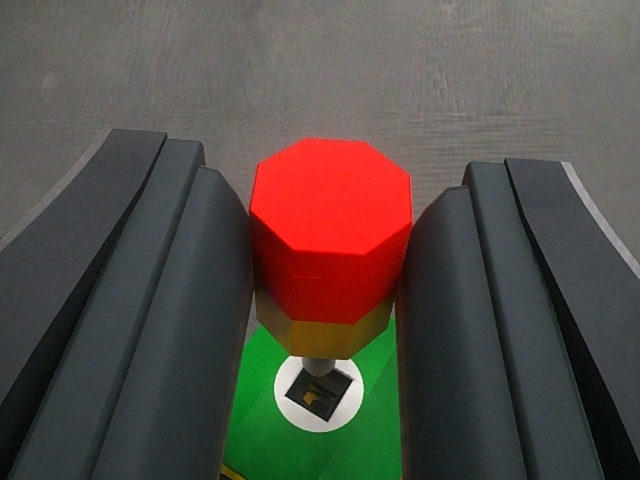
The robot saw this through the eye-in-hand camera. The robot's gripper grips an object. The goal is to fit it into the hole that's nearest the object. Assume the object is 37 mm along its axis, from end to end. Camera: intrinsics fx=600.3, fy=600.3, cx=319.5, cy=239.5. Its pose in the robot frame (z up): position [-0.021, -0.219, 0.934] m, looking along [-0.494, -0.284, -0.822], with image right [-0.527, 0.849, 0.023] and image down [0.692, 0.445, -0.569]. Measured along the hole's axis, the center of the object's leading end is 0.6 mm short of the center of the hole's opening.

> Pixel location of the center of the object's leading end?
[318, 366]

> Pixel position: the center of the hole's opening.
[319, 387]

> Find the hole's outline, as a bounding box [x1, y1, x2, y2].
[287, 357, 350, 418]

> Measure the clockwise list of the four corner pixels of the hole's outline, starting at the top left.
[312, 357], [350, 380], [326, 418], [287, 394]

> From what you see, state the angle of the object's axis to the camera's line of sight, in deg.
28°

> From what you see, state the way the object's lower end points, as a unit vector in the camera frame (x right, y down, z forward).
[-0.04, 0.64, 0.77]

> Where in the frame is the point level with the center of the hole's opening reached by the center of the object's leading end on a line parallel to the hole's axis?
[318, 367]

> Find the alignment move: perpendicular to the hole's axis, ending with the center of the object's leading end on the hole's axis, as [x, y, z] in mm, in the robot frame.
[2.5, 1.7, 0.0]

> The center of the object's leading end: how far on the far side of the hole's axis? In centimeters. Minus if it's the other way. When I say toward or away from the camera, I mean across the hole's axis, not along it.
0.3

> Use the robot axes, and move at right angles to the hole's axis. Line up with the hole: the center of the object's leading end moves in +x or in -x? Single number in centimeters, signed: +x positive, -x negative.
0.2

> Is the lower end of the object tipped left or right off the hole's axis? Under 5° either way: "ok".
ok

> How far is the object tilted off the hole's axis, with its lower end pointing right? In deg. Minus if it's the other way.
-1

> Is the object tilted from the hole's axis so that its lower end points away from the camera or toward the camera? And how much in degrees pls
toward, 5°

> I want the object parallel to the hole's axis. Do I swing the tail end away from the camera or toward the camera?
toward
